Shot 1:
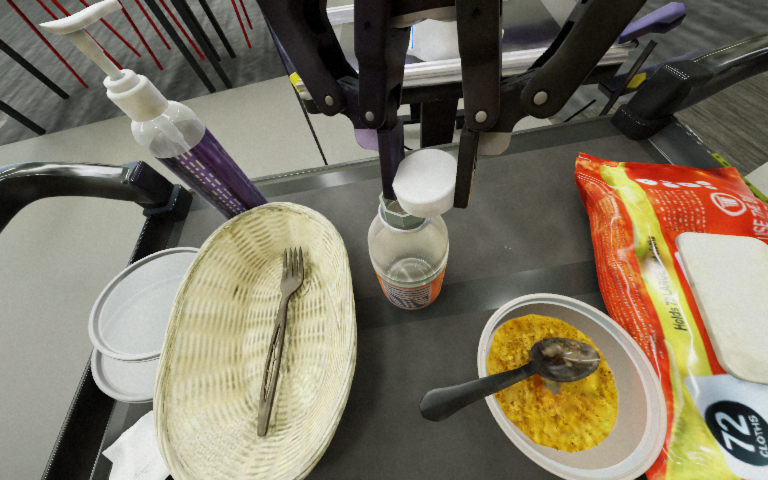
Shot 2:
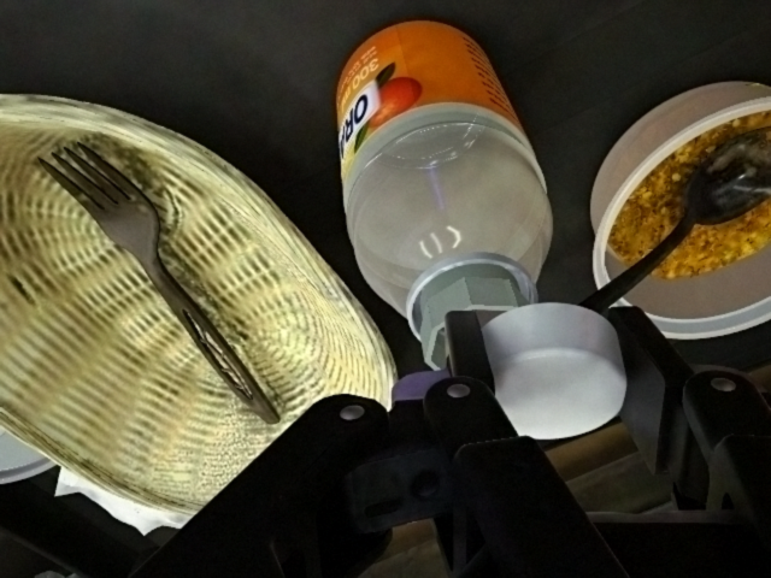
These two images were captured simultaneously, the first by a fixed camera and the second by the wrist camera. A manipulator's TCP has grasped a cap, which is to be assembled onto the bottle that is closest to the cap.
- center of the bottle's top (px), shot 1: [404, 196]
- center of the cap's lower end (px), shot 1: [428, 190]
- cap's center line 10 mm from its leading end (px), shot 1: [425, 179]
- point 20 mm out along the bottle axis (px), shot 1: [402, 171]
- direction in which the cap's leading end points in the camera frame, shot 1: [0.29, 0.41, 0.86]
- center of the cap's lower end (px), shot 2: [543, 351]
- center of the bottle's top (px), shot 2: [483, 347]
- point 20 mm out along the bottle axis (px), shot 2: [501, 411]
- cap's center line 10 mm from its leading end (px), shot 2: [548, 386]
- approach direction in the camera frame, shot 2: [-0.10, -0.64, 0.77]
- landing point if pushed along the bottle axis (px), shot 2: [537, 335]
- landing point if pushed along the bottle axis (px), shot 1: [427, 196]
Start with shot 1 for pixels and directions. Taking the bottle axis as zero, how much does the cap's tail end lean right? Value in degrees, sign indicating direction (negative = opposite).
-10
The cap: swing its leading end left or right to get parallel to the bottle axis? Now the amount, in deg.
left, 10°
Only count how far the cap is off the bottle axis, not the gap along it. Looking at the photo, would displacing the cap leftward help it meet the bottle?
Yes
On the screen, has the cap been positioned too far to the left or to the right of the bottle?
It has been positioned too far to the right.
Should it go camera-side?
No.
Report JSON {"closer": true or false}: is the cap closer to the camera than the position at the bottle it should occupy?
{"closer": true}
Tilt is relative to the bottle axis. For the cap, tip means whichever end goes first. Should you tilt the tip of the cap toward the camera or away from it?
toward
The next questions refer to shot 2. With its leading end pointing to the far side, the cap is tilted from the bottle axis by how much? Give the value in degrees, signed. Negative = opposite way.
-3
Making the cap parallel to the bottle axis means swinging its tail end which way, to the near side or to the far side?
near side
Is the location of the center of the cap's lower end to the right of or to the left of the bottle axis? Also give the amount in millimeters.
right, 13 mm
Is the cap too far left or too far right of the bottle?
right
